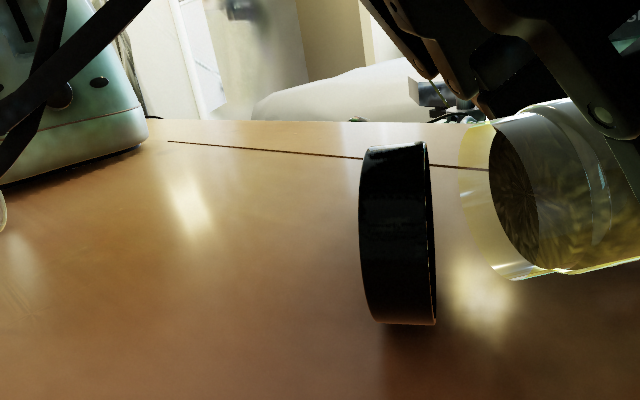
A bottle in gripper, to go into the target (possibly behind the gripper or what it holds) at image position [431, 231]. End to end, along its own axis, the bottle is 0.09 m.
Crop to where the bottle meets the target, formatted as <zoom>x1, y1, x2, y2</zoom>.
<zoom>290, 50, 640, 400</zoom>
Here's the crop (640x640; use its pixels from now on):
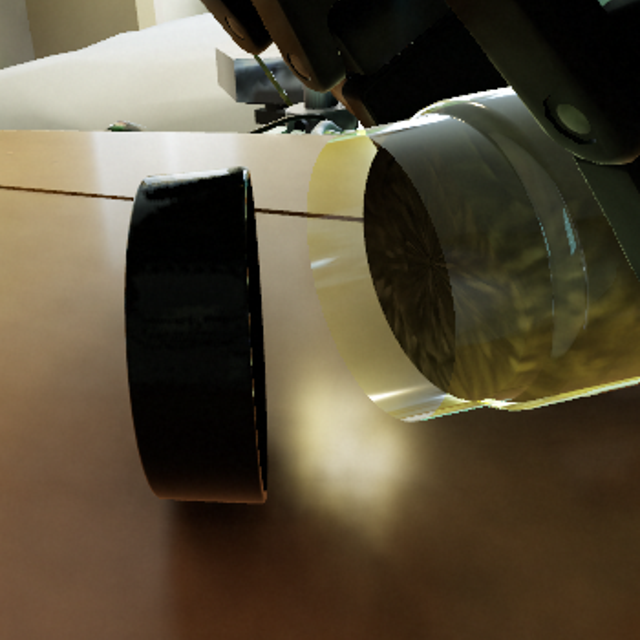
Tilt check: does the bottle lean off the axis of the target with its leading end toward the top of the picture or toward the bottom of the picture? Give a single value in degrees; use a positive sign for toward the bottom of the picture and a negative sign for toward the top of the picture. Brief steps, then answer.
Leading end at x=368, y=277
30 mm back along its center line: x=576, y=231
If it were straight, that would be at x=625, y=264
The difference has a component of 39.6 px toward the top of the picture
At about 7.57 px/mm, that's 39.6 / 7.57 = 5.2 mm
Its tail end leans asin(5.2 / 30) = 10° that way, so its leading end points toward the bottom of the picture
Answer: +10
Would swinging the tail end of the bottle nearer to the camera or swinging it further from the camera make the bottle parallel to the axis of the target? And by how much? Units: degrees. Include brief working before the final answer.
If it were straight, the bottle would be seen about 95° from end-on
It's seen about 114° from end-on
Its tail end leans 114 - 95 = 19° further from the camera, so its leading end points nearer to the camera
Answer: nearer, 19 deg
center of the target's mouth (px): x=258, y=331
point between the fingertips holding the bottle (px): x=630, y=268
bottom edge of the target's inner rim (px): x=266, y=489
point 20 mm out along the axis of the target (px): x=422, y=326
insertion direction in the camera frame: [-0.95, 0.05, 0.29]
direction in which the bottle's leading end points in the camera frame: [-0.98, 0.21, -0.04]
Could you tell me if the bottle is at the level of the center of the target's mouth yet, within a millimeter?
no
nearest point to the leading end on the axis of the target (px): x=376, y=328
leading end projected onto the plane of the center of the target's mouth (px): x=257, y=282
